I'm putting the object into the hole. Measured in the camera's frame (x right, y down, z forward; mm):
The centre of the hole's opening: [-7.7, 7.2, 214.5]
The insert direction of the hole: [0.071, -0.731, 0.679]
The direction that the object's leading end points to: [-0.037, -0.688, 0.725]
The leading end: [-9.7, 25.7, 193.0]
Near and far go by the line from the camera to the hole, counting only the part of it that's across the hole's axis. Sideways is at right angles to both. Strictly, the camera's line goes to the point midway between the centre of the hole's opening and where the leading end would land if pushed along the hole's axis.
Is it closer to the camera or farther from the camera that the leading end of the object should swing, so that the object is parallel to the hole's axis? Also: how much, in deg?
Closer, 4°
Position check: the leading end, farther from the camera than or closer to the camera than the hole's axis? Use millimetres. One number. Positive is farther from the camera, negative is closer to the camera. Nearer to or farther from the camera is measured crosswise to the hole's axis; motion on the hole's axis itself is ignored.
-3.2
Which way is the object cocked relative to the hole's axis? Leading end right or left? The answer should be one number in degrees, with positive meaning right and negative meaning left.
-6
